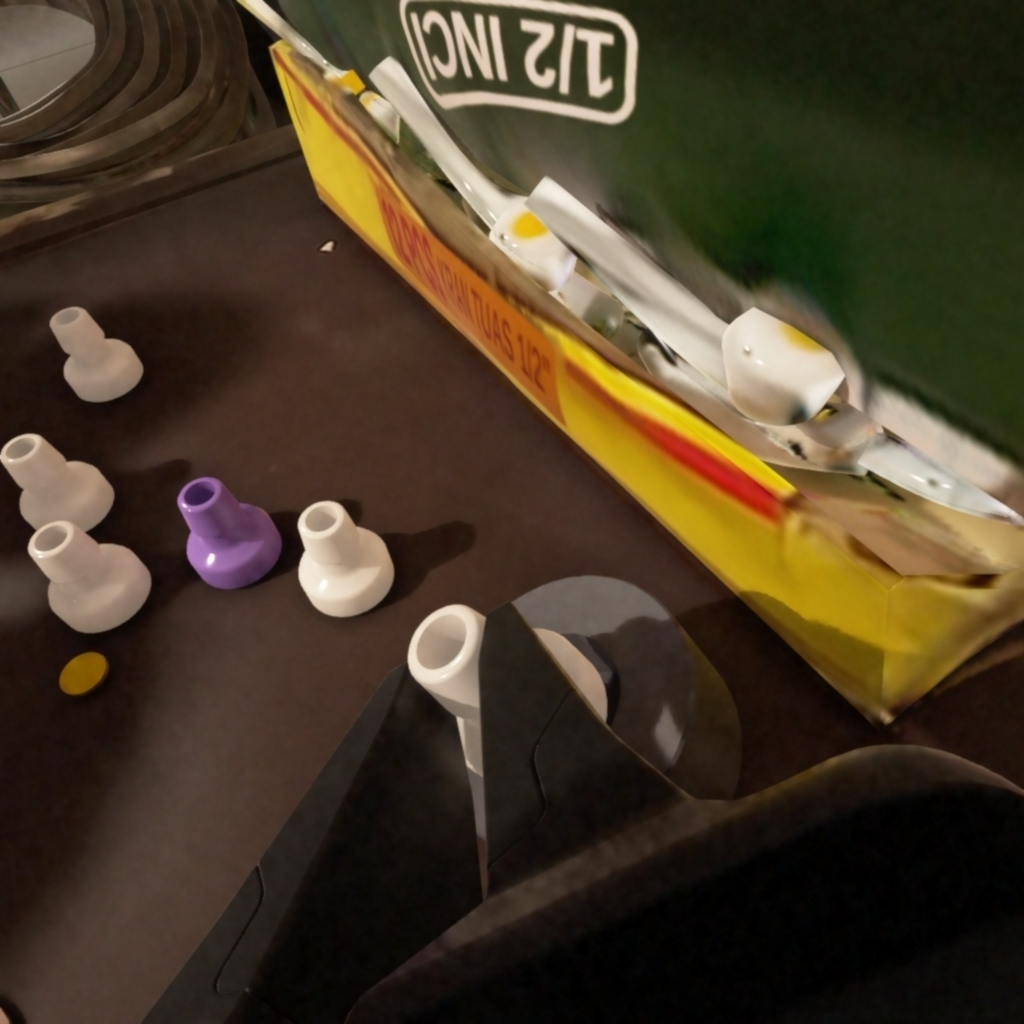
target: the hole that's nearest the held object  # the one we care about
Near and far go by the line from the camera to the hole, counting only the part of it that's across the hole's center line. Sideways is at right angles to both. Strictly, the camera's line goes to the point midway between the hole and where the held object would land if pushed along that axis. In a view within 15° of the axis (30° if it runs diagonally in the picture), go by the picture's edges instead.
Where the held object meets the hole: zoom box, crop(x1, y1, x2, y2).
crop(340, 560, 720, 940)
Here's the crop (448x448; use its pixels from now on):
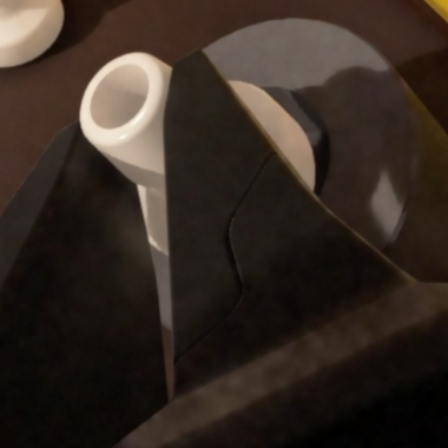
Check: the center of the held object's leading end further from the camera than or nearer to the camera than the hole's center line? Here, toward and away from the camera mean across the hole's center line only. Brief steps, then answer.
Leading end at [235, 187], hole at [251, 164]
Gap along the axis ≈ 9.1 mm
Pushed straight in, it lands at [266, 211]
Its miss has a component of 40.4 px nearer to the camera
Scale that way ≈ 5.53 px/mm
Offset = 40.4 / 5.53 = 7.3 mm
=> Nearer
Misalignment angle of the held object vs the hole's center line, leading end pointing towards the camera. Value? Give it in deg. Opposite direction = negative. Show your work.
If it were straight, the held object would be seen about 38° from end-on
It's seen about 37° from end-on
Its tail end leans 38 - 37 = 1° nearer to the camera, so its leading end points further from the camera
=> -1
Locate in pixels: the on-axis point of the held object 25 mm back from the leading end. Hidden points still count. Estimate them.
[135, 108]
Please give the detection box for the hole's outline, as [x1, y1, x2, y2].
[179, 86, 329, 250]
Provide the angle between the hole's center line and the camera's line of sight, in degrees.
38°
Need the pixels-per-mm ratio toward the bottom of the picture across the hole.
6.7
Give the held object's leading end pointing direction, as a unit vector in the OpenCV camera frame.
[0.51, 0.56, 0.65]
